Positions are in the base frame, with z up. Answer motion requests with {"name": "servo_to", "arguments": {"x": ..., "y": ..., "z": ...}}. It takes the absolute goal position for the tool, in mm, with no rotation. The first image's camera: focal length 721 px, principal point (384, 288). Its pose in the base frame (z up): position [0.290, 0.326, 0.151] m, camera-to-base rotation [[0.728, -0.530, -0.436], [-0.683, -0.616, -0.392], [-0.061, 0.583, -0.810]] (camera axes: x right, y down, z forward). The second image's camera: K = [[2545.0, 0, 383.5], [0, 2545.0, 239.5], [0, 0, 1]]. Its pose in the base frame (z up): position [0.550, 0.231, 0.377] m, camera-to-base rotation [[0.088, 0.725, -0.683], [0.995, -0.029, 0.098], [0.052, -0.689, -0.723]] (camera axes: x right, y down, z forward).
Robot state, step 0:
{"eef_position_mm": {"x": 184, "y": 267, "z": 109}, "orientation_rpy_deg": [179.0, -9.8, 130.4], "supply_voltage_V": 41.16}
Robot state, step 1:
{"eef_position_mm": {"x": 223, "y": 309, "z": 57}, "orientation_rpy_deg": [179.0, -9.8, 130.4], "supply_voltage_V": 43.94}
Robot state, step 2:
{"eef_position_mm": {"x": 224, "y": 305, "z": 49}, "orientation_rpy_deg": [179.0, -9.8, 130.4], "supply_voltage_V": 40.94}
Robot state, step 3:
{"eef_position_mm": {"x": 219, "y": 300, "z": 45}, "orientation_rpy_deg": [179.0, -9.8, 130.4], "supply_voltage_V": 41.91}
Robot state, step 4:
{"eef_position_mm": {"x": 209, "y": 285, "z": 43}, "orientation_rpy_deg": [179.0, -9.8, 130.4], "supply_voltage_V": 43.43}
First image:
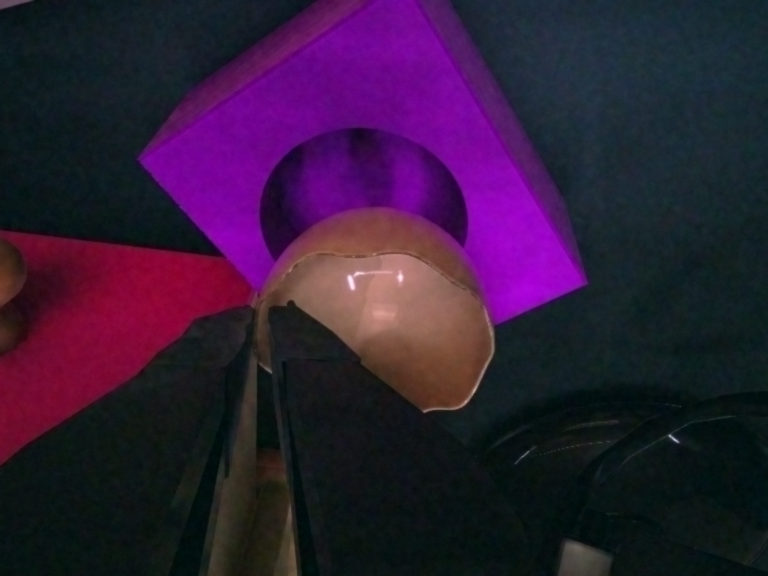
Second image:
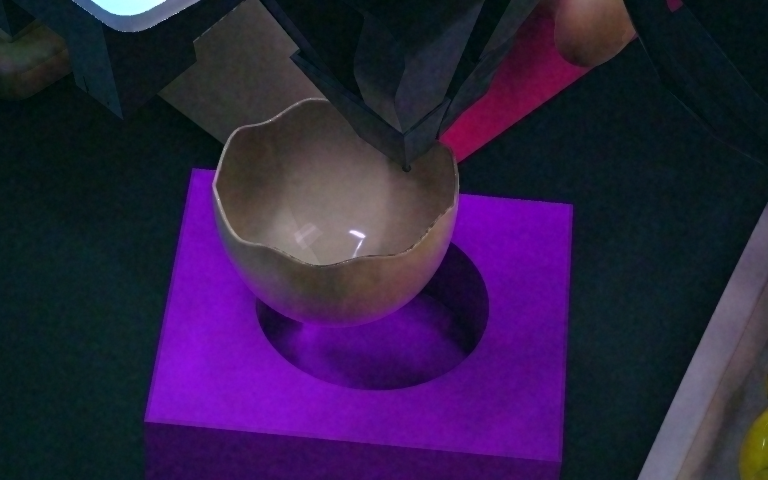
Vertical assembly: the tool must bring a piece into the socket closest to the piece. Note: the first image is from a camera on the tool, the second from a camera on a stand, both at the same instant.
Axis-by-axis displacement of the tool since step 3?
{"x": -10, "y": -15, "z": -2}
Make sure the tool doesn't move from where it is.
{"name": "servo_to", "arguments": {"x": 209, "y": 285, "z": 43}}
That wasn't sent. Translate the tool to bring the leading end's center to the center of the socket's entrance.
{"name": "servo_to", "arguments": {"x": 209, "y": 292, "z": 41}}
